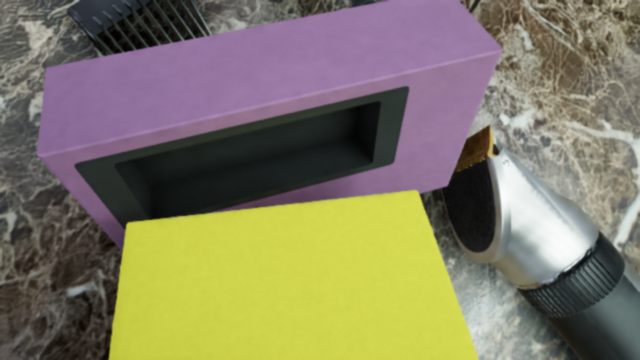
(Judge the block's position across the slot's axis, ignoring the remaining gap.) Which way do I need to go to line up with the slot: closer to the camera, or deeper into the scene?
Closer to the camera.
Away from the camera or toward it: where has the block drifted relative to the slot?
Away from it
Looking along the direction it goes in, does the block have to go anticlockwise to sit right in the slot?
Yes
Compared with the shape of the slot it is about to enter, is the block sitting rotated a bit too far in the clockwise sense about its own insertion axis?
Yes
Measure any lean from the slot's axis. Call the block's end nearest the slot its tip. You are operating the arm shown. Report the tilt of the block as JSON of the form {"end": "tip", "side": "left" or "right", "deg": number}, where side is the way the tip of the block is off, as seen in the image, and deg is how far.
{"end": "tip", "side": "right", "deg": 8.3}
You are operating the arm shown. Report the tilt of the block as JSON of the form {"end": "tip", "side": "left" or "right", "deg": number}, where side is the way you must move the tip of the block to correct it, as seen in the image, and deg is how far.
{"end": "tip", "side": "left", "deg": 8.3}
